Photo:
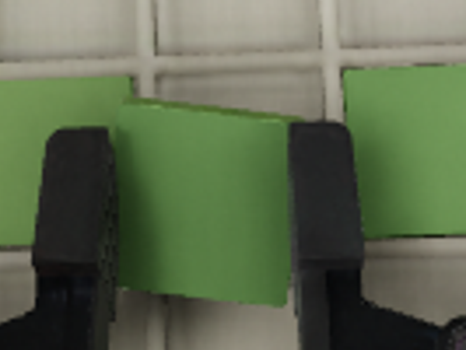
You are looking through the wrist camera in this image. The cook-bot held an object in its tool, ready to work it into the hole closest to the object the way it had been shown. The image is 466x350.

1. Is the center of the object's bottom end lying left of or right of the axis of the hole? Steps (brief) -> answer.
Leading end at (203, 196), hole at (242, 156)
Gap along the axis ≈ 17.8 mm
Pushed straight in, it lands at (210, 178)
Its miss has a component of 32.9 px left
Scale that way ≈ 6.38 px/mm
Offset = 32.9 / 6.38 = 5.2 mm
Final answer: Left

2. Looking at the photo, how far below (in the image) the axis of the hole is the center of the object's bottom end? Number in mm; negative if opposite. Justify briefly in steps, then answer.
Leading end at (203, 196), hole at (242, 156)
Gap along the axis ≈ 17.8 mm
Pushed straight in, it lands at (210, 178)
Its miss has a component of 21.7 px down in the image
Scale that way ≈ 6.51 px/mm
Offset = 21.7 / 6.51 = 3.3 mm
Final answer: 3.3

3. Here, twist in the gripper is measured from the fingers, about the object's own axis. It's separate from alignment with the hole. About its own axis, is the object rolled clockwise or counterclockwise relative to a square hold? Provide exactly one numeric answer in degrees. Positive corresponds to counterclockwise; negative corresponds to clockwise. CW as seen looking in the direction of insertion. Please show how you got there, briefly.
Across its leading end, its midline runs from (111, 185) to (296, 207)
Square in the fingers, that would run from (111, 199) to (297, 194)
So it's rolled about 9° clockwise
Final answer: -9

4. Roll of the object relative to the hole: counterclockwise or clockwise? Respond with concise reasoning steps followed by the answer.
Across its leading end, its midline runs from (111, 185) to (296, 207)
Matched to the hole, that would run from (111, 200) to (297, 193)
So it's rolled about 9° clockwise
Final answer: Clockwise
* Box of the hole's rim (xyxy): [154, 67, 333, 247]
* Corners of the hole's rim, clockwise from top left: (154, 74), (323, 67), (333, 241), (160, 247)
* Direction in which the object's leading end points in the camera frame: [0.03, -0.09, 1.00]
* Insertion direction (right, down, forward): [0.05, 0.11, 0.99]
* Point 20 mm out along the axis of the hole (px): (240, 174)
